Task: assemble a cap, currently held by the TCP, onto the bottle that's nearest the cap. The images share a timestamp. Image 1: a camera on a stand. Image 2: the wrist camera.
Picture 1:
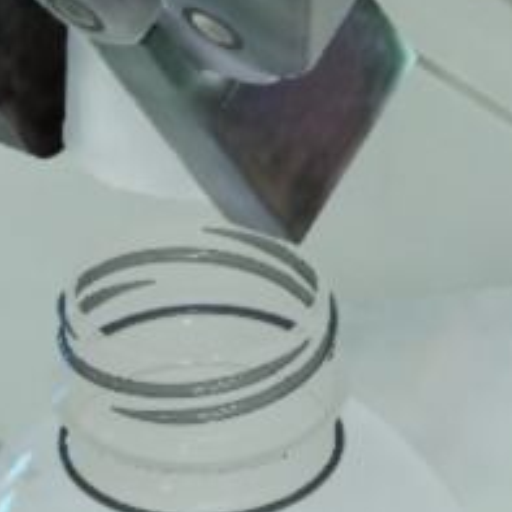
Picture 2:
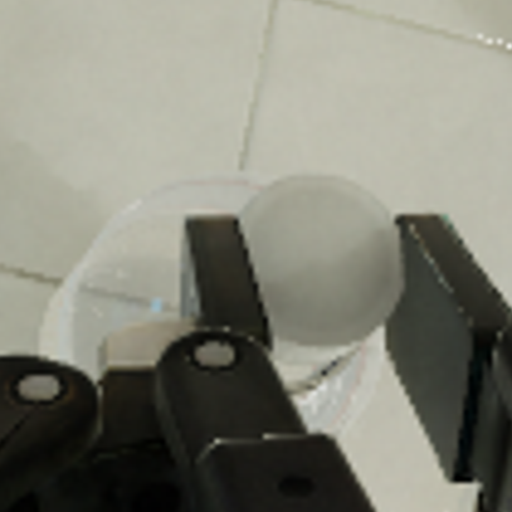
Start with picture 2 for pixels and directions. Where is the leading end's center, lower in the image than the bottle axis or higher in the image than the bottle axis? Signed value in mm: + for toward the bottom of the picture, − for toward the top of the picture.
-4.1
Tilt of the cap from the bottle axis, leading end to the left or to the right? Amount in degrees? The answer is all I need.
right, 3°
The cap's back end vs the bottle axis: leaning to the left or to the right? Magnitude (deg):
left, 3°
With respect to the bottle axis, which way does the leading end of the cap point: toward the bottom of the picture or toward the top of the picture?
down
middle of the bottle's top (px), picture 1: (196, 285)
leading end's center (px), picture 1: (206, 141)
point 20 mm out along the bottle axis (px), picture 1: (190, 98)
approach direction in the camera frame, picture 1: [0.04, 0.84, 0.54]
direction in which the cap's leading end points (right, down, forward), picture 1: [0.00, 0.90, 0.43]
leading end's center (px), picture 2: (301, 278)
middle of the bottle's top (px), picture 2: (292, 311)
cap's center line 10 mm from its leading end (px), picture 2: (315, 262)
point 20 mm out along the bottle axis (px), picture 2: (328, 302)
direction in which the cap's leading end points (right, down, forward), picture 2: [-0.08, 0.41, 0.91]
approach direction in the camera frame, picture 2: [-0.14, 0.29, 0.95]
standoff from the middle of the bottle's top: 12.7 mm
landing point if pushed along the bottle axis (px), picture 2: (280, 285)
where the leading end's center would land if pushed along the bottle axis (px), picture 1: (210, 259)
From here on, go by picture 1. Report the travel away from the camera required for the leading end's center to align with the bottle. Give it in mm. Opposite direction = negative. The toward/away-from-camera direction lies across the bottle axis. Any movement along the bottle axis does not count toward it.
-4.3
